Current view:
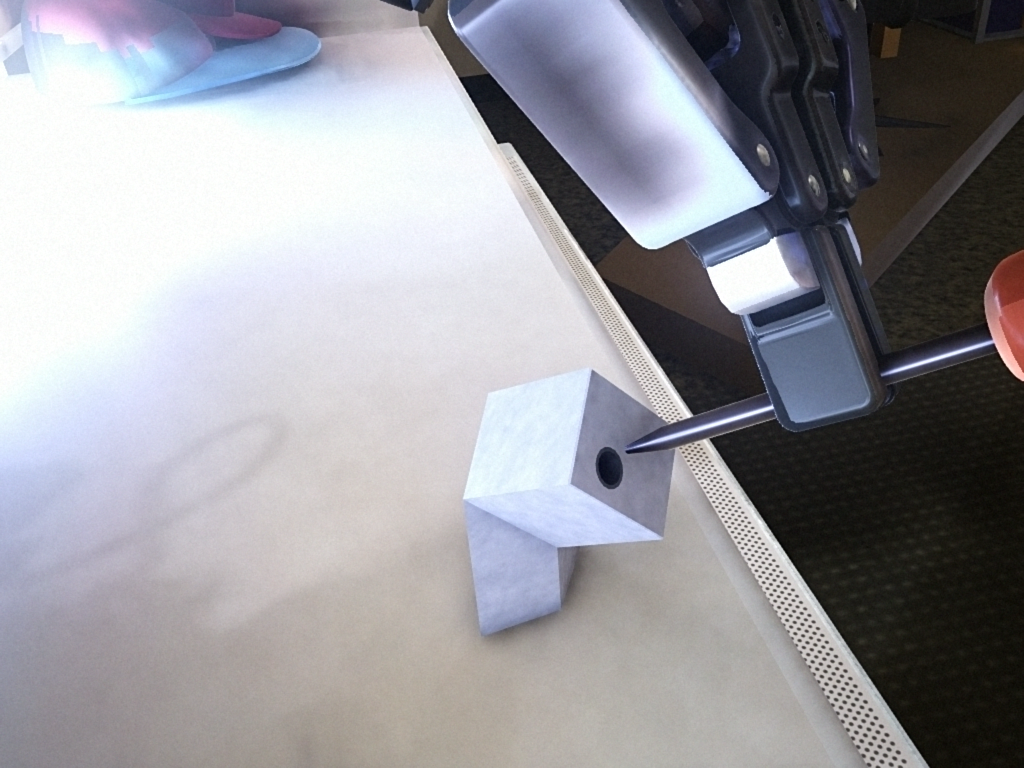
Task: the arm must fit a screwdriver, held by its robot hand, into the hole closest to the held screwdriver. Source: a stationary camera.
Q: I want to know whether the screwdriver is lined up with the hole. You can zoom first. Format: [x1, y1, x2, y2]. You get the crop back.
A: [570, 350, 760, 540]
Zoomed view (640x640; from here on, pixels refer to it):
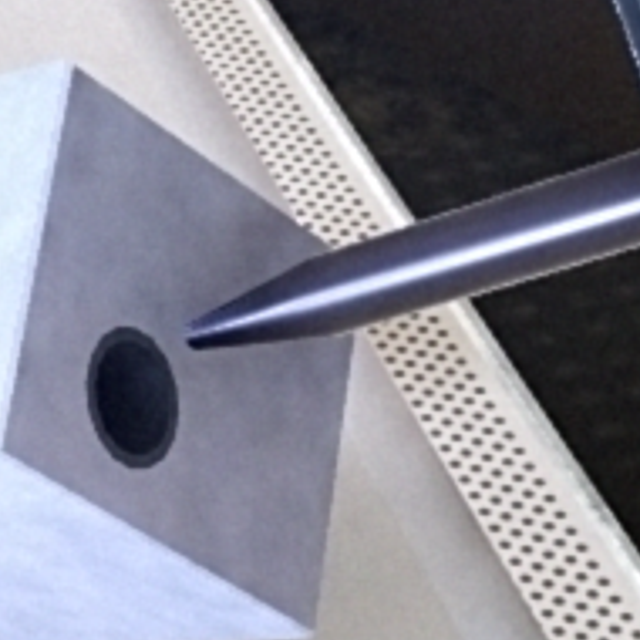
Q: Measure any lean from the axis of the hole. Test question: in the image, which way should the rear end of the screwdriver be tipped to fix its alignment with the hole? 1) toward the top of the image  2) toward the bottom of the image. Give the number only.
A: 2
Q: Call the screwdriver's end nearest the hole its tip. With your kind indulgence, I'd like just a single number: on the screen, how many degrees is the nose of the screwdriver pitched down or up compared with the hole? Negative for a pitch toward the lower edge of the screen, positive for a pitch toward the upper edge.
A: -6°
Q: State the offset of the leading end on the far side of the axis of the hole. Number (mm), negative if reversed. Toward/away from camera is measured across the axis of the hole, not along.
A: +6.2
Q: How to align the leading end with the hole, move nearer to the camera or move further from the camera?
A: nearer
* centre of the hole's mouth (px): (133, 397)
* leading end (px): (193, 337)
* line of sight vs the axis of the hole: 51°
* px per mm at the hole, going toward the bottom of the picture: 14.1
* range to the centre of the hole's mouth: 22.2 cm
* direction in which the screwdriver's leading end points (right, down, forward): [-0.69, 0.29, 0.66]
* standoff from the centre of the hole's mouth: 1.4 mm
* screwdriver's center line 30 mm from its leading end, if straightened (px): (552, 277)
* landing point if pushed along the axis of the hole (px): (177, 339)
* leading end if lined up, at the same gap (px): (148, 395)
